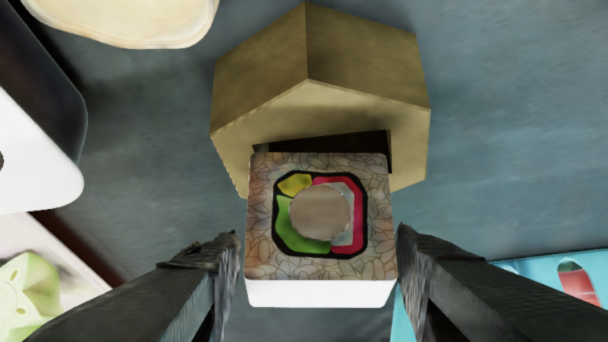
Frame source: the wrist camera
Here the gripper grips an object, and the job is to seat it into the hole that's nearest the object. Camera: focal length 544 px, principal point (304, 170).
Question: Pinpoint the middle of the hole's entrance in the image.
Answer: (325, 159)
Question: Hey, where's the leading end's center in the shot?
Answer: (317, 172)
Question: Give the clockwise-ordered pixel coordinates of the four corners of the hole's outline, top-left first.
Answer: (251, 143), (390, 128), (392, 174), (268, 187)
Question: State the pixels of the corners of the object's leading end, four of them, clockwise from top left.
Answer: (250, 151), (386, 152), (376, 190), (255, 189)
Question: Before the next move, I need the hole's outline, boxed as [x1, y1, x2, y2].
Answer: [251, 128, 392, 187]
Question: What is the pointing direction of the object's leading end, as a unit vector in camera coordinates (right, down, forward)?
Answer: [0.00, -0.86, 0.52]
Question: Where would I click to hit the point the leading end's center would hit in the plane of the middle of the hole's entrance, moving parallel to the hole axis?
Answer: (316, 160)
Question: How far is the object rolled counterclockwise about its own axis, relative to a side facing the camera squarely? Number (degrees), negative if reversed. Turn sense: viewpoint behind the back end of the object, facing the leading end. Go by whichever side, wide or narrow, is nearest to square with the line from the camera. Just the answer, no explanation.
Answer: -3
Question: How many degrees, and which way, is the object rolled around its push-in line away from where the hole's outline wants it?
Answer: 10° clockwise.
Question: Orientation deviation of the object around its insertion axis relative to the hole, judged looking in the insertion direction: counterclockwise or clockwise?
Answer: clockwise
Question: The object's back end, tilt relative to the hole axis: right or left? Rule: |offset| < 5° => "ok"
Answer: ok
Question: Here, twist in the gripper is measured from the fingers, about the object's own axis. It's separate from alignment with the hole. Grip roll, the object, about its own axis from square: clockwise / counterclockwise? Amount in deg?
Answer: 1° counterclockwise
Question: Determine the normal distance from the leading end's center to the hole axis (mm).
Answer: 2.5
